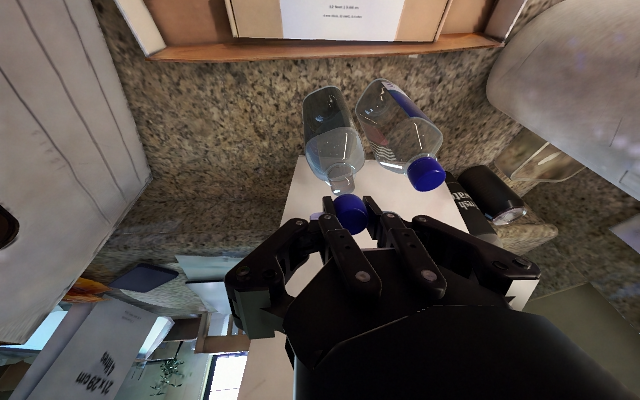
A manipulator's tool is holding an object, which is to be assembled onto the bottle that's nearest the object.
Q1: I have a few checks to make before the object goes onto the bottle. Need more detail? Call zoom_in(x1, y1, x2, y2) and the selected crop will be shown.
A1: zoom_in(300, 150, 400, 250)
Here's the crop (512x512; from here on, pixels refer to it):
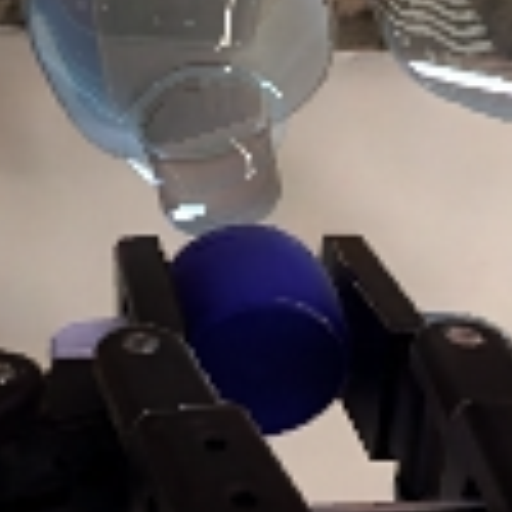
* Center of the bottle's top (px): (220, 197)
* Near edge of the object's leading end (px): (222, 223)
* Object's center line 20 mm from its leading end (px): (258, 368)
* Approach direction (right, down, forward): [-0.08, -0.75, 0.66]
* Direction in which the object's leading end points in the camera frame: [-0.04, -0.55, 0.83]
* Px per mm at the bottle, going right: 5.3
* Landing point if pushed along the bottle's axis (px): (215, 189)
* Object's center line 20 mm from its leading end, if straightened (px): (260, 390)

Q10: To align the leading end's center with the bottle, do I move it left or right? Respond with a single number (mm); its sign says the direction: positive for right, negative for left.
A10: 0.7

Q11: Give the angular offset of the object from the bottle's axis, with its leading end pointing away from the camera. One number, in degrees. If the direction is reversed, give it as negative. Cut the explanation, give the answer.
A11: 15

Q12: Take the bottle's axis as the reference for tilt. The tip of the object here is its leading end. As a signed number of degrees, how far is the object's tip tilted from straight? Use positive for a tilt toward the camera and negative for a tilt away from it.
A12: -15°

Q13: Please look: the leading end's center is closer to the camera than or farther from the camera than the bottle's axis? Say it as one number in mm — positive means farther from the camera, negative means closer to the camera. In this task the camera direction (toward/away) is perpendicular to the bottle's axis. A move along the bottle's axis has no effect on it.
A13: -2.7

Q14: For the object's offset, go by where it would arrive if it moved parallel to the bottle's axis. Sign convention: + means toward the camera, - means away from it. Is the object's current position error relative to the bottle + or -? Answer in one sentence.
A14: The error is +.
